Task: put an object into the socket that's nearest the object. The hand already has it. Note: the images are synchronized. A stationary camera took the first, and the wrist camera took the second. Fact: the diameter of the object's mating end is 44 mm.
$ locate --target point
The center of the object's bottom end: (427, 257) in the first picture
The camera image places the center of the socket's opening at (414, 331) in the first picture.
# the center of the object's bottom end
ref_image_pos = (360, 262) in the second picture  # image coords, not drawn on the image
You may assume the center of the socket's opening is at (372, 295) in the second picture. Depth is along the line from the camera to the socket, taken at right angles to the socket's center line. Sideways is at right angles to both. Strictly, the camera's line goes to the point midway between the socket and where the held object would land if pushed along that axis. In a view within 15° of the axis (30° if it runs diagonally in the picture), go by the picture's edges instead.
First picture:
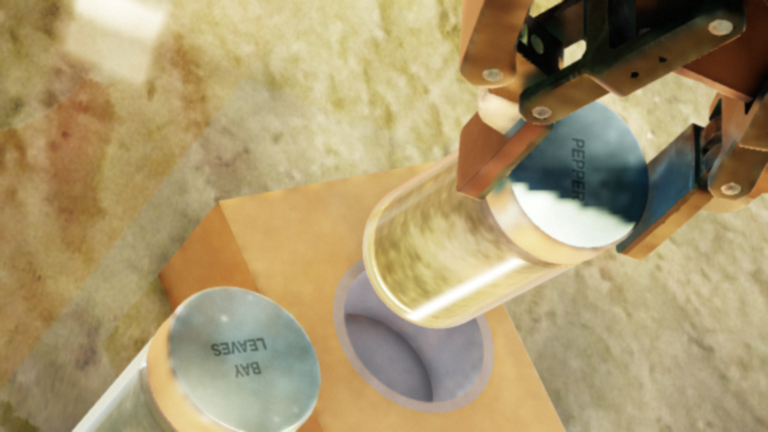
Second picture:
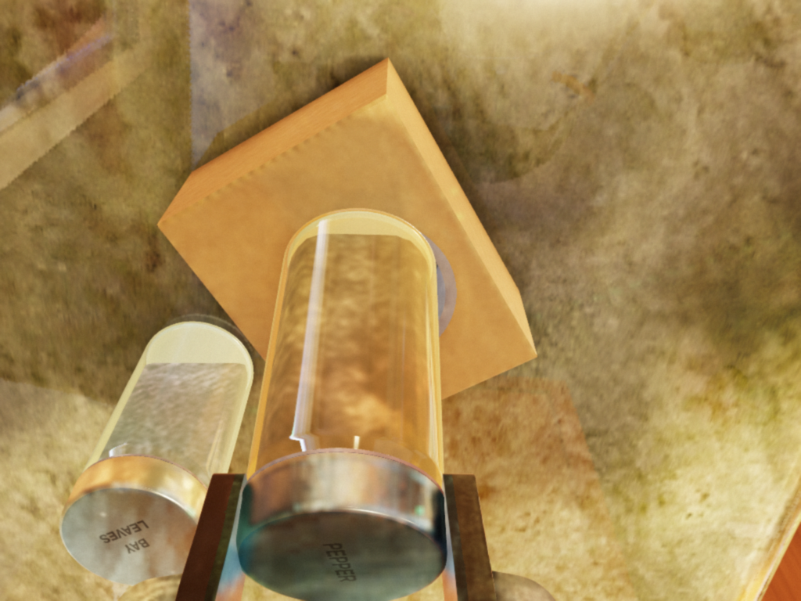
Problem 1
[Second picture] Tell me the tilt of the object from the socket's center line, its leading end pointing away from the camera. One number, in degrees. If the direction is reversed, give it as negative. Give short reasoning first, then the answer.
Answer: Leading end at (360, 262)
50 mm back along its center line: (351, 400)
If it were straight, that would be at (351, 360)
The difference has a component of 44.8 px away from the camera
At about 3.38 px/mm, that's 44.8 / 3.38 = 13.3 mm
Its back end leans asin(13.3 / 50) = 15° that way, so its leading end points towards the camera
=> -15
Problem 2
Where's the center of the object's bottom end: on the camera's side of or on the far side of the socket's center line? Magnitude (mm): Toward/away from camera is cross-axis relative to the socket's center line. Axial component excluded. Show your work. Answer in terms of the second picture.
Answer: The second picture: leading end at (360, 262), socket at (372, 295)
The first picture: leading end at (427, 257), socket at (414, 331)
Let g be the gap along the axis, d the offset away from the second picture's camera, and s the offset to the right in the second picture
s ≈ -4.4 mm
In the second picture it looks -9.4 mm out along the axis: 0.5 g + 0.87 d + 0.02 s = -9.4
In the first picture it looks 17.9 mm out along the axis: 0.66 g - 0.65 d + 0.38 s = 17.9
Solving: g = 12.2 mm, d = -17.7 mm
=> camera's side, 17.7 mm
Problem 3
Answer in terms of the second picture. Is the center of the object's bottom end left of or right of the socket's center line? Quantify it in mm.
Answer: left, 4.4 mm
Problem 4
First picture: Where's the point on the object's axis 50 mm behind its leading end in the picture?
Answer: (505, 212)
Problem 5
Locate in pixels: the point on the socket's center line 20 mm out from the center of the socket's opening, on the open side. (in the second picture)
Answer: (370, 329)
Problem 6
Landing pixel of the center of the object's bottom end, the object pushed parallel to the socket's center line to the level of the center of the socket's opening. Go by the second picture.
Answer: (362, 244)
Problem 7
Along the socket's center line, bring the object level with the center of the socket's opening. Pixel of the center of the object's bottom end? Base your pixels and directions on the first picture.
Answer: (407, 277)
